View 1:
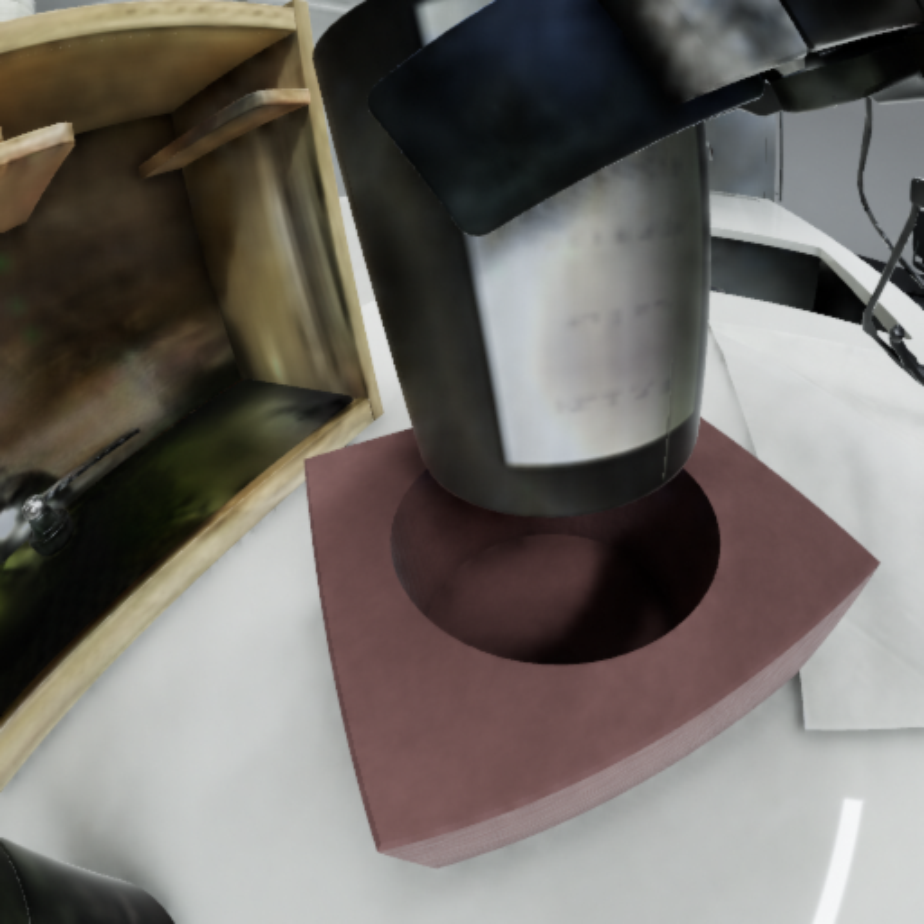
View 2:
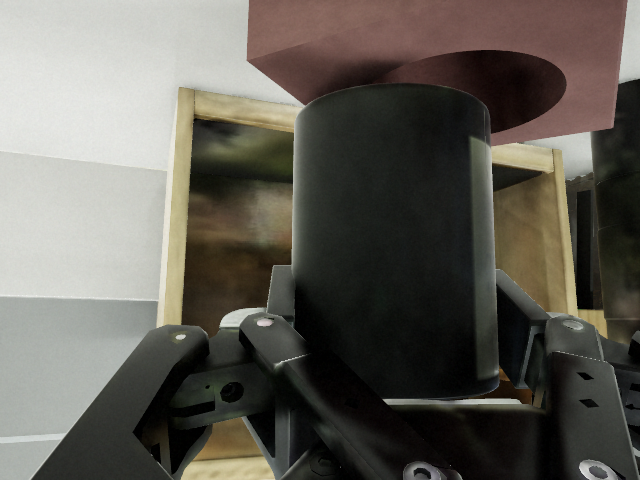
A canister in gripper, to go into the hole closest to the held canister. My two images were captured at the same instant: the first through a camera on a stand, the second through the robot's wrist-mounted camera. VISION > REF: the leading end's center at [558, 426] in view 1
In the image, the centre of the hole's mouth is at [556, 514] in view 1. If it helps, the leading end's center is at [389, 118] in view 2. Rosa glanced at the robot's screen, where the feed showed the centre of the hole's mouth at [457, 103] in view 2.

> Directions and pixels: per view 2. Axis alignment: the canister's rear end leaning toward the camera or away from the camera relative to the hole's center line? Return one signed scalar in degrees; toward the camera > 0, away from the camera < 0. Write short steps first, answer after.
If it were straight, the canister would be seen about 67° from end-on
It's seen about 71° from end-on
Its rear end leans 71 - 67 = 4° away from the camera, so its leading end points toward the camera
=> -4
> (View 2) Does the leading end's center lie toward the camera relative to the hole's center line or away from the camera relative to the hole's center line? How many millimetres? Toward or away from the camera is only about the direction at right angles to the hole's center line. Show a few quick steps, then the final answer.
View 2: leading end at [389, 118], hole at [457, 103]
View 1: leading end at [558, 426], hole at [556, 514]
Let g be the gap along the axis, d the offset away from view 2's camera, and s the offset to the right in view 2
s ≈ -22.1 mm
In view 2 it looks 2.4 mm out along the axis: 0.91 g + 0.41 d + 0.03 s = 2.4
In view 1 it looks -0.1 mm across the axis (right is positive): -0.97 d + 0.24 s = -0.1
Solving: g = 5.8 mm, d = -5.4 mm
=> 5.4 mm toward
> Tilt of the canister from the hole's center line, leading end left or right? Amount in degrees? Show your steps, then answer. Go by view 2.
Leading end at [389, 118]
50 mm back along its center line: [390, 270]
If it were straight, that would be at [391, 269]
The difference has a component of 1.6 px left
At about 3.19 px/mm, that's 1.6 / 3.19 = 0.5 mm
Its rear end leans asin(0.5 / 50) = 1° that way, so its leading end points right
=> 1° right
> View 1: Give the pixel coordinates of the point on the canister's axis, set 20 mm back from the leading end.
[550, 344]
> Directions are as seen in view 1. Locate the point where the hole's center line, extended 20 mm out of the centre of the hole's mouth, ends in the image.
[558, 427]
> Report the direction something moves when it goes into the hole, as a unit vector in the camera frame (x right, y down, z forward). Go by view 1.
[0.11, 0.80, 0.59]
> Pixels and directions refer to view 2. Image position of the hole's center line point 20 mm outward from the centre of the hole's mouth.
[459, 161]
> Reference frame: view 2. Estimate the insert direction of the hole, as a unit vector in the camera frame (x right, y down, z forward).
[0.01, -0.99, 0.17]
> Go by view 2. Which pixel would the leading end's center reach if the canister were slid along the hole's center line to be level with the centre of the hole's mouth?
[389, 102]
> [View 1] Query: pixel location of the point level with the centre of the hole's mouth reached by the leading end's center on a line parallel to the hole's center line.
[557, 447]
